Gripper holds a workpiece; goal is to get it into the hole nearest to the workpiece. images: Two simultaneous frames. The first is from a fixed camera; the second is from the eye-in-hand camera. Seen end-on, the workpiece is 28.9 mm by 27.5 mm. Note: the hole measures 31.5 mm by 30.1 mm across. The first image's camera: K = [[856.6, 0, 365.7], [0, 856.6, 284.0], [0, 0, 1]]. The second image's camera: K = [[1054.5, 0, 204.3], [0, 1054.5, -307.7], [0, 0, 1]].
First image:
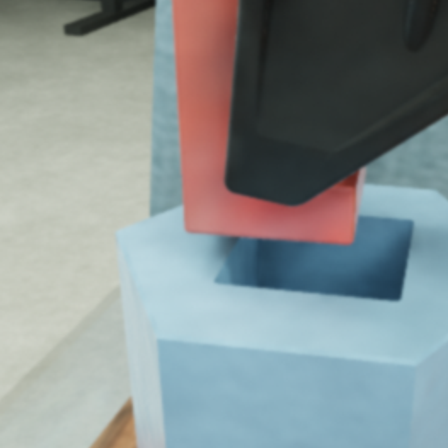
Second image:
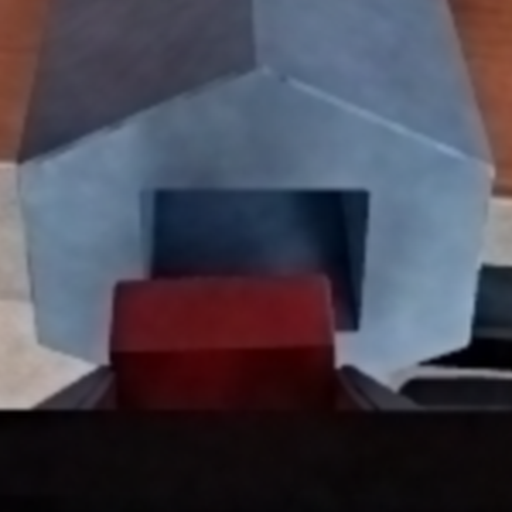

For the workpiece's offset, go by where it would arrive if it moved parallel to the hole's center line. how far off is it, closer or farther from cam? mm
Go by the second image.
farther, 7.9 mm

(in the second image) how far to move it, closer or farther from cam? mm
closer, 7.9 mm
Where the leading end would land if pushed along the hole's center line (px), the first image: (281, 235)
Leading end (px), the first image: (281, 205)
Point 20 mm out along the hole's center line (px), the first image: (324, 139)
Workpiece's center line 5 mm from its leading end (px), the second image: (226, 376)

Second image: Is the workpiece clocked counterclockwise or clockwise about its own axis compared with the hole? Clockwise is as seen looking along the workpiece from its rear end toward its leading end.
Counterclockwise

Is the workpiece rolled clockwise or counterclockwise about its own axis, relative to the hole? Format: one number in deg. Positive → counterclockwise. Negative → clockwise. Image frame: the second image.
3
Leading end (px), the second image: (226, 340)
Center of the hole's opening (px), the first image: (322, 249)
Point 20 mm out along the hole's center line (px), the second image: (258, 410)

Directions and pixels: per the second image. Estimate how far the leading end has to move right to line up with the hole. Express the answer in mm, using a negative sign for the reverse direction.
4.1

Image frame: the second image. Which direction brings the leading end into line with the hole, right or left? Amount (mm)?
4.1 mm right
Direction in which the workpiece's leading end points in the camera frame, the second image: [0.01, -0.42, 0.91]

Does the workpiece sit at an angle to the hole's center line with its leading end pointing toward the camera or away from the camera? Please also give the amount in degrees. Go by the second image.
0°
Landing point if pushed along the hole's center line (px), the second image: (225, 300)
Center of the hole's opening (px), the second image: (253, 263)
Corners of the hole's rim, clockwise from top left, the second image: (138, 189), (370, 189), (359, 332), (145, 332)
